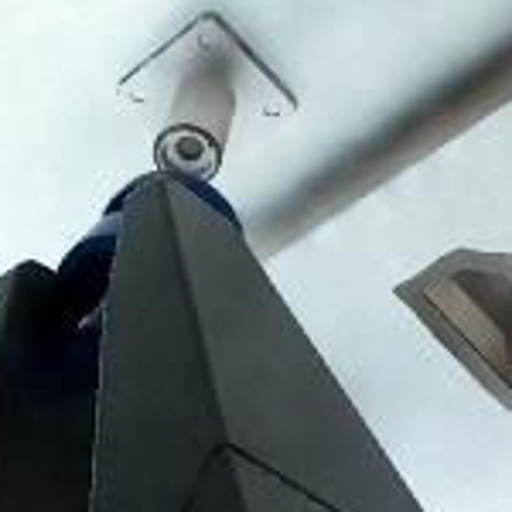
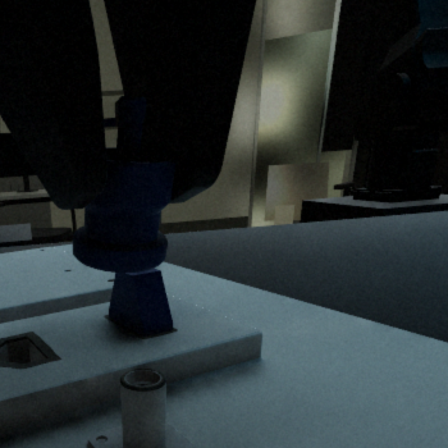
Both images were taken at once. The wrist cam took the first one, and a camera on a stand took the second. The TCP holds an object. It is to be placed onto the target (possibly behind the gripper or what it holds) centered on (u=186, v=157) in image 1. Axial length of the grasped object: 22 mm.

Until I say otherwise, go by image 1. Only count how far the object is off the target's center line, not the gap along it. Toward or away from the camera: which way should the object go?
Away from the camera
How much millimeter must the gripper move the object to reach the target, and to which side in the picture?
1 mm to the left
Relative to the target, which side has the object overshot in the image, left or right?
Right
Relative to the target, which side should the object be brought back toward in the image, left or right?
Left
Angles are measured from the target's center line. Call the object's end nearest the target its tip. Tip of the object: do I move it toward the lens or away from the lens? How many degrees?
Toward the lens, 5°
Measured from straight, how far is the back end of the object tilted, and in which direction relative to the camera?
5°, toward the camera
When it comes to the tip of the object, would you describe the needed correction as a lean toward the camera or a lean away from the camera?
Toward
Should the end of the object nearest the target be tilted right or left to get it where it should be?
left
